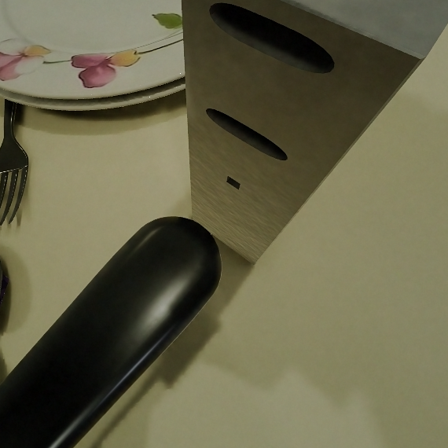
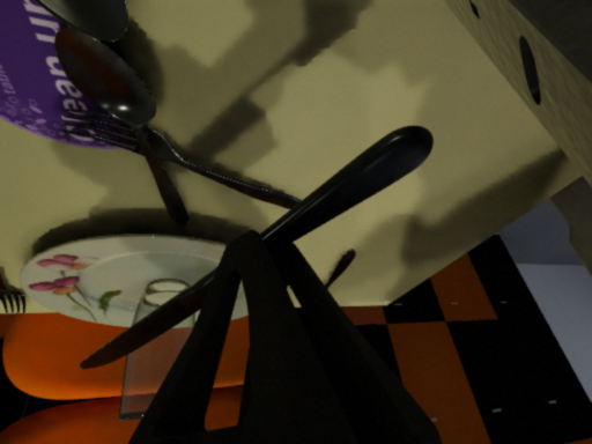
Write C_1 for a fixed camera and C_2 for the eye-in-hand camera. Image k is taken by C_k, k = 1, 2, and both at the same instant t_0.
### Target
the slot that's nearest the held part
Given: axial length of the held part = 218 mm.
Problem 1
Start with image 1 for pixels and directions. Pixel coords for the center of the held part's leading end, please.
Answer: (203, 226)
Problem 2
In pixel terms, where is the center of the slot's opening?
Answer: (244, 133)
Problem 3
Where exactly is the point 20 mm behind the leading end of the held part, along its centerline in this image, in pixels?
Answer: (142, 296)
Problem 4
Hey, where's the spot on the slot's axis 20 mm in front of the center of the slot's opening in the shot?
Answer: (195, 193)
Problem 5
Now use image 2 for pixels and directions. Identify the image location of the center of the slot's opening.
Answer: (530, 73)
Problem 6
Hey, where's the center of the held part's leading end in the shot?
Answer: (431, 133)
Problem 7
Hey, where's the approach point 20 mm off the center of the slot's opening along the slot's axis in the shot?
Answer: (444, 125)
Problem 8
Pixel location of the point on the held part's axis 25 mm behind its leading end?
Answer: (359, 182)
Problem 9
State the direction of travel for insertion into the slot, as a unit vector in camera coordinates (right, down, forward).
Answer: [0.74, -0.43, -0.51]
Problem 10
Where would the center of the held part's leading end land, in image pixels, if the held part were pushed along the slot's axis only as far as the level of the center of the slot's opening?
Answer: (524, 77)
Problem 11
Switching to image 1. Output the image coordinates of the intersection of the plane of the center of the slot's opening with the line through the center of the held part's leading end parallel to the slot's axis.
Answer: (260, 153)
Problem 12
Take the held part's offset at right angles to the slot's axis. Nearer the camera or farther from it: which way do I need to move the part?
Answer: Nearer the camera.
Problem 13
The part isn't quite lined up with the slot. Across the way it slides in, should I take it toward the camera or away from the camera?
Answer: toward
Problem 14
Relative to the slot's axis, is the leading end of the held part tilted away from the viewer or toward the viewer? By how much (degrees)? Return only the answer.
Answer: 6.3° away
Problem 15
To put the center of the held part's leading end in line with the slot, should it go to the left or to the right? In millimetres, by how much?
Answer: 6 mm left
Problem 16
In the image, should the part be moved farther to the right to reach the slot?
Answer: No
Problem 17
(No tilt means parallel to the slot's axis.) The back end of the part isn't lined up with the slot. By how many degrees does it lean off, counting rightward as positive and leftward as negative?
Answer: -2.8°
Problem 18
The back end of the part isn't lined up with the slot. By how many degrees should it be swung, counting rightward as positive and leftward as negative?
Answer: +2.8°
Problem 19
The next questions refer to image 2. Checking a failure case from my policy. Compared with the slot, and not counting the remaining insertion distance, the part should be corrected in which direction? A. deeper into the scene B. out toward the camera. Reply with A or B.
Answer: B
